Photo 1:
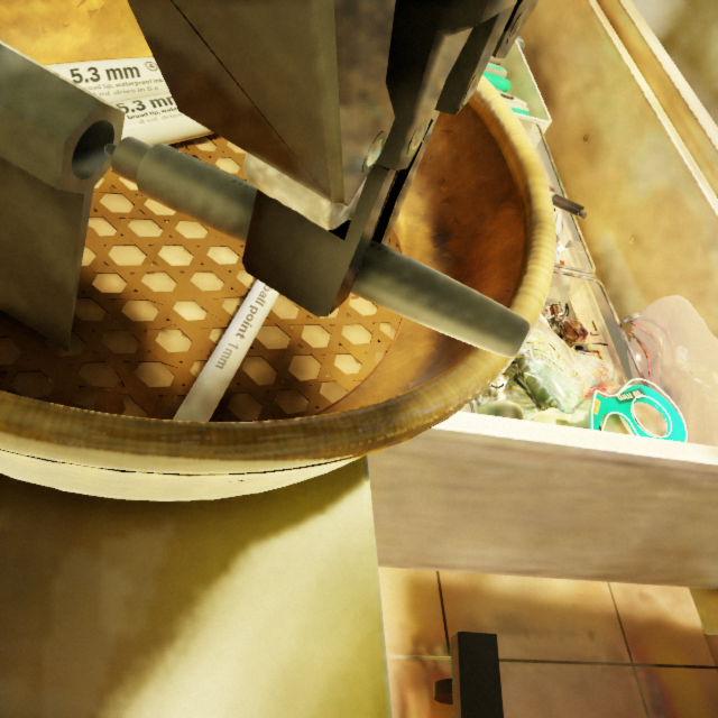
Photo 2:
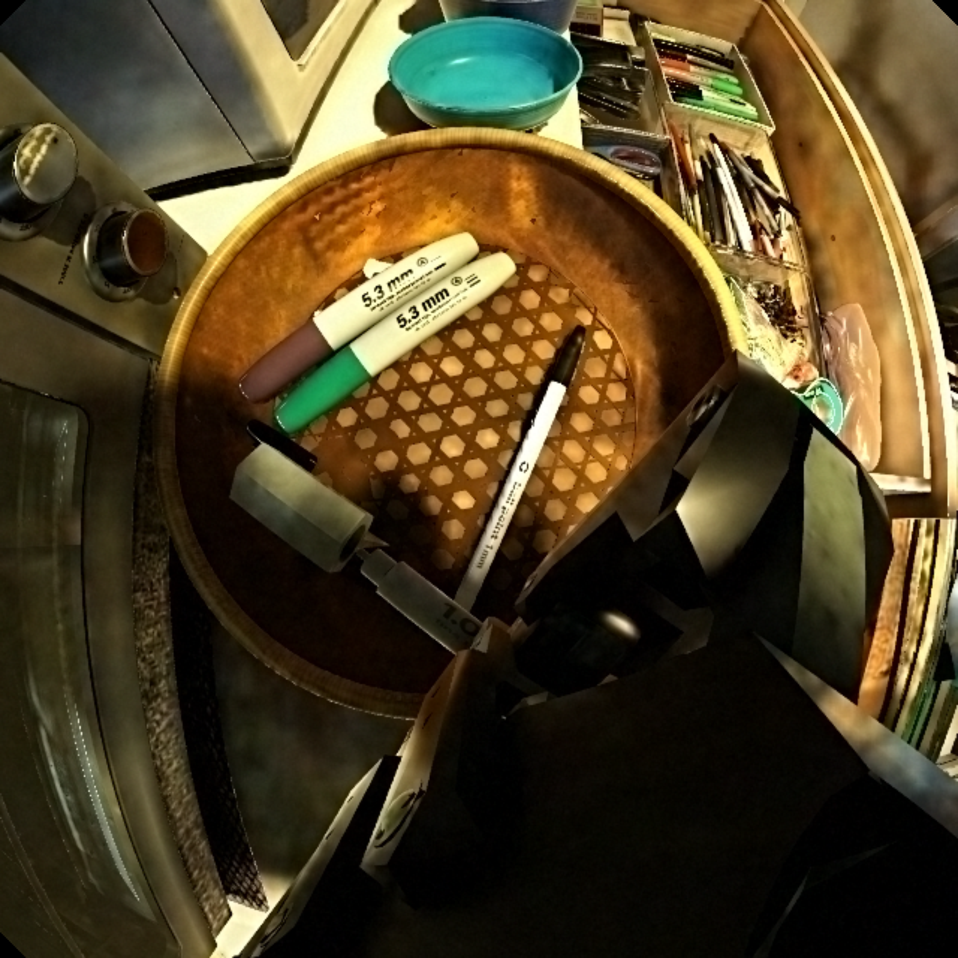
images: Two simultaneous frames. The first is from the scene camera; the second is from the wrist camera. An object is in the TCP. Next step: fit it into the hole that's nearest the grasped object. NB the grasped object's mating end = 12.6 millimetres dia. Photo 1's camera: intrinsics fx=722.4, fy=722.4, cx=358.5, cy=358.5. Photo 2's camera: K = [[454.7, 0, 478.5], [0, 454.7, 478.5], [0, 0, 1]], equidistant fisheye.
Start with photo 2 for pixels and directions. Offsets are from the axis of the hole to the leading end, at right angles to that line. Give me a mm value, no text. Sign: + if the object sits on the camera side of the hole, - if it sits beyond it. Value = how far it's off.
2.4
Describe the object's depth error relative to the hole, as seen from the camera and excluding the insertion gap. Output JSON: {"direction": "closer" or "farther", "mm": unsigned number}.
{"direction": "closer", "mm": 2.4}
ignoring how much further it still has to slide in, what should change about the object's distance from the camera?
make it farther
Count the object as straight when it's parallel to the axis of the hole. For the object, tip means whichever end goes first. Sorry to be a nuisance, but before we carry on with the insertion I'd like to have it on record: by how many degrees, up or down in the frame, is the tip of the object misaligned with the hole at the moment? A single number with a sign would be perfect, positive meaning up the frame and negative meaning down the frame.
+6.6°
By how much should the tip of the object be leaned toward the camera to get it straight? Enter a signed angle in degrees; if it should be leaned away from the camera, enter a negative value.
7.6°
